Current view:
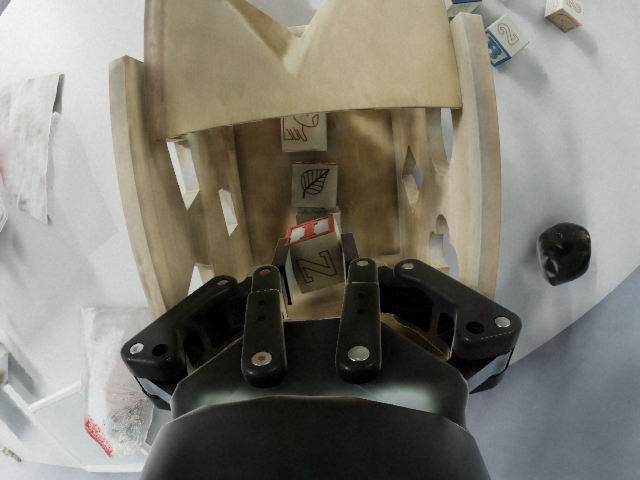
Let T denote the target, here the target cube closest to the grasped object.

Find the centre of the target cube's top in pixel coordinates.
[319, 235]
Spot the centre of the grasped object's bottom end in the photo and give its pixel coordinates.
[318, 242]
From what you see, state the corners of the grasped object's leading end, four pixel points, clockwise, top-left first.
[287, 228], [333, 213], [348, 257], [304, 270]
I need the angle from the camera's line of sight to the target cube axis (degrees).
15
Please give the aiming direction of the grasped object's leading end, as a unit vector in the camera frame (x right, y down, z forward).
[0.01, -0.38, 0.92]
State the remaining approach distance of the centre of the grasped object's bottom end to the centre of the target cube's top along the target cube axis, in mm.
Can't tell exactly when looking along the axis: probably 1 to 23 mm. A side view would settle it.
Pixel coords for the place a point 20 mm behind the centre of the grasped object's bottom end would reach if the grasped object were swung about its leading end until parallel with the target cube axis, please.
[317, 252]
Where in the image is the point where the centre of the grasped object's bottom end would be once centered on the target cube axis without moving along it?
[318, 242]
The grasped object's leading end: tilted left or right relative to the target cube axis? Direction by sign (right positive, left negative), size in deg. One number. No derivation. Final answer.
-1
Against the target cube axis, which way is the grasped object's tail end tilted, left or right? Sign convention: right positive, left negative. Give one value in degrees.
1
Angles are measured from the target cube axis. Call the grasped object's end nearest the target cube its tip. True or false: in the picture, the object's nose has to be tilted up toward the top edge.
False
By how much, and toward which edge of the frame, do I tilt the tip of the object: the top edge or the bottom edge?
7° toward the bottom edge
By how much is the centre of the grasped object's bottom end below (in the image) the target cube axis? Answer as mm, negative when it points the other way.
0
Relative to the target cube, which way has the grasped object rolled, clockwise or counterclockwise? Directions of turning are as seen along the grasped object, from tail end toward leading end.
counterclockwise
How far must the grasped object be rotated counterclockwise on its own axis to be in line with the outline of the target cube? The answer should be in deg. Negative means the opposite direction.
-16
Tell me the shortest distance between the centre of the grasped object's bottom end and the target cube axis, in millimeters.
0
